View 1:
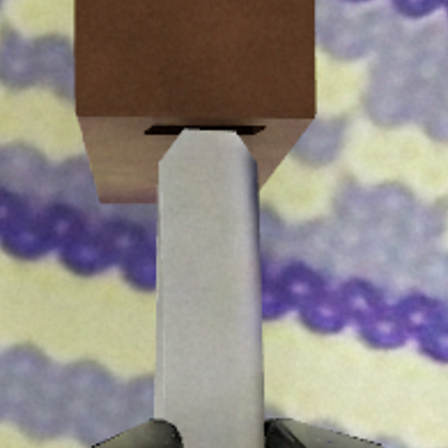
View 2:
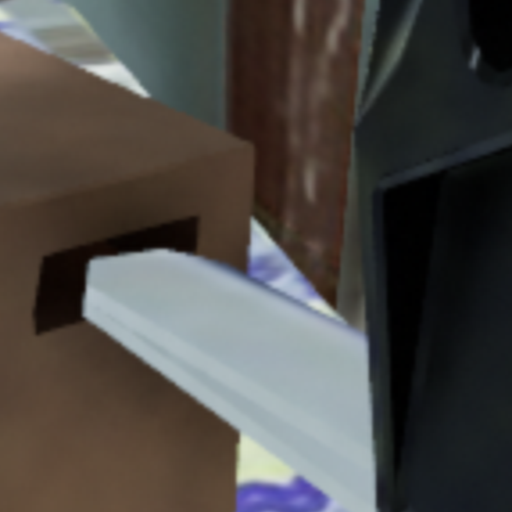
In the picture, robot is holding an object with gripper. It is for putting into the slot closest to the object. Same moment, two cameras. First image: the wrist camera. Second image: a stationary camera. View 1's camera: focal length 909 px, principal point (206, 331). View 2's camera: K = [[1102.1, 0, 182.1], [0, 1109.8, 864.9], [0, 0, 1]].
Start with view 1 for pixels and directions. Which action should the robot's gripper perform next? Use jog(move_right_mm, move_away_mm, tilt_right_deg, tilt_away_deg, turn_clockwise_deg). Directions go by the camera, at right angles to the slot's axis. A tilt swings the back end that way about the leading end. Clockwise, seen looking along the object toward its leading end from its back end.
jog(-0.4, 0.3, 0, 0, -5)
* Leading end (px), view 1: (207, 131)
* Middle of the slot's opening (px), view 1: (204, 130)
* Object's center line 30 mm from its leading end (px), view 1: (209, 400)
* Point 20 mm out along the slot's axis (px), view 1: (205, 308)
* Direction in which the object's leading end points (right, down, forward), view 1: [-0.01, -1.00, 0.02]
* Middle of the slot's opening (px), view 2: (118, 274)
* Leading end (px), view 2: (124, 269)
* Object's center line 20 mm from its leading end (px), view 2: (320, 388)
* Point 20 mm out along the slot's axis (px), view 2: (312, 392)
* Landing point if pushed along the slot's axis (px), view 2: (122, 268)
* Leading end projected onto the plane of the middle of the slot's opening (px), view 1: (207, 129)
